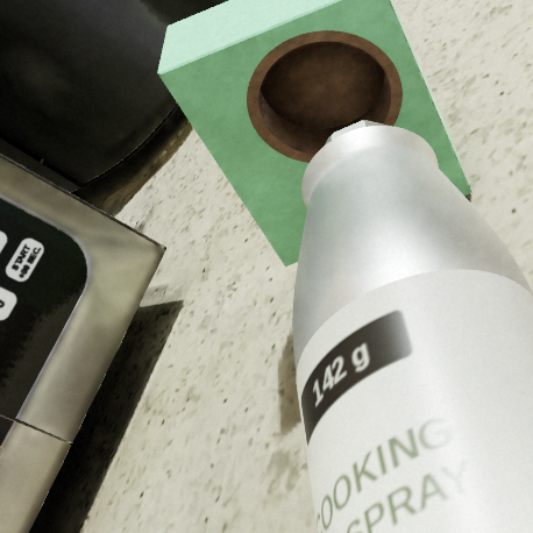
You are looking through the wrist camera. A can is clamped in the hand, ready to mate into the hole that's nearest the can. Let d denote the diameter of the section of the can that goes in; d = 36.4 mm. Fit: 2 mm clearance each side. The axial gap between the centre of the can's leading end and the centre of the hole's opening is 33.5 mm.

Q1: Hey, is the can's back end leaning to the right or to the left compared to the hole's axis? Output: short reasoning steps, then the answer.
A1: Leading end at [363, 156]
50 mm back along its center line: [405, 297]
If it were straight, that would be at [388, 287]
The difference has a component of 15.1 px to the right
At about 4.55 px/mm, that's 15.1 / 4.55 = 3.3 mm
Its back end leans asin(3.3 / 50) = 4° that way, so its leading end points to the left
Answer: right

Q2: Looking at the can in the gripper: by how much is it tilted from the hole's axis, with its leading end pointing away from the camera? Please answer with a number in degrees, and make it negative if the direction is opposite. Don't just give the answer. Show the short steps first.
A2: If it were straight, the can would be seen about 36° from end-on
It's seen about 41° from end-on
Its back end leans 41 - 36 = 5° further from the camera, so its leading end points nearer to the camera
Answer: -5

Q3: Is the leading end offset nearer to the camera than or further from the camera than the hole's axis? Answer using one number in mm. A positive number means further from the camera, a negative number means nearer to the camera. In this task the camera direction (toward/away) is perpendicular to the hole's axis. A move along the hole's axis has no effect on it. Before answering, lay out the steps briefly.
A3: Leading end at [363, 156], hole at [326, 100]
Gap along the axis ≈ 33.5 mm
Pushed straight in, it lands at [351, 93]
Its miss has a component of 2.4 px nearer to the camera
Scale that way ≈ 2.79 px/mm
Offset = 2.4 / 2.79 = 0.9 mm
Answer: -0.9
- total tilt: 6 deg
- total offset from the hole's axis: 7.9 mm
